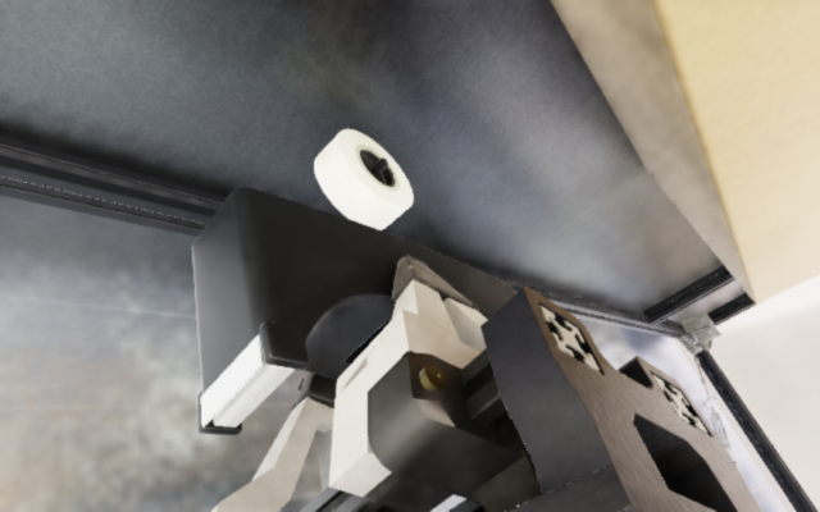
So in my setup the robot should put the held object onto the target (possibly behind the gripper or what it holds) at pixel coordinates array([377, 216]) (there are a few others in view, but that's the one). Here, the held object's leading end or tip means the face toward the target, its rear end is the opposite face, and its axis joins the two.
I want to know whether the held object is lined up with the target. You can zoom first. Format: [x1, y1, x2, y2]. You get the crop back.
[190, 40, 640, 490]
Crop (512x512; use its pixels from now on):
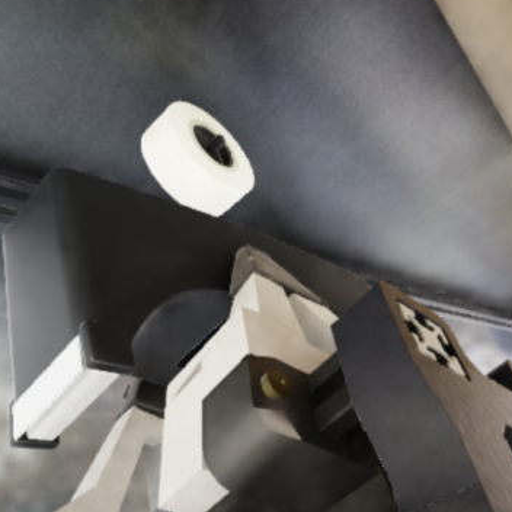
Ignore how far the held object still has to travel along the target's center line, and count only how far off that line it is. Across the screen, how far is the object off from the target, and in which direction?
7 mm to the left
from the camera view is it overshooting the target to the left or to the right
to the left
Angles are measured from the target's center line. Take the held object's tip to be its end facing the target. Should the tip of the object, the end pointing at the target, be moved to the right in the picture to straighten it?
Yes
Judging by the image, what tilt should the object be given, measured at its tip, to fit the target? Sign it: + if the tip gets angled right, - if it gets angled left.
4°
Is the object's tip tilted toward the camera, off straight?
No.
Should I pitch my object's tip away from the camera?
No.
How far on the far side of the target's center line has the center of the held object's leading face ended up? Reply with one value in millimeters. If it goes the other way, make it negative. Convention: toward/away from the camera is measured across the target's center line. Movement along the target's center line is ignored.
1
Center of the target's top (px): (213, 200)
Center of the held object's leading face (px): (217, 275)
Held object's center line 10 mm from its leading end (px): (225, 294)
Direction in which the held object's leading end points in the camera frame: [-0.33, -0.69, 0.65]
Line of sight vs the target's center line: 51°
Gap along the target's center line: 35 mm
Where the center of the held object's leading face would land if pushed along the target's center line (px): (197, 206)
